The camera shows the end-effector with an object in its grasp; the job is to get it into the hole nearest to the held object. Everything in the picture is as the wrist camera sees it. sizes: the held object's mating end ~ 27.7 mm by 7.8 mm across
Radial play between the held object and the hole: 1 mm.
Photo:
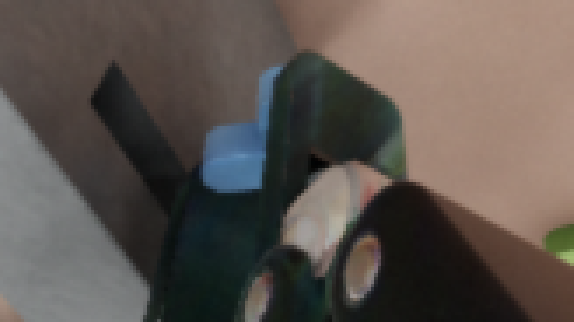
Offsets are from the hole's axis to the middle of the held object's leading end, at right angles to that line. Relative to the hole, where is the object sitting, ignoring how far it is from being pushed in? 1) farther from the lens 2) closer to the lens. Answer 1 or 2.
1
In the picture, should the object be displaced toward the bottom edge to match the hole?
No
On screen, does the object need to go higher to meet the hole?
Yes
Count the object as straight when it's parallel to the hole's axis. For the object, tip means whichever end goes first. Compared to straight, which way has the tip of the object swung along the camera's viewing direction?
Toward the camera
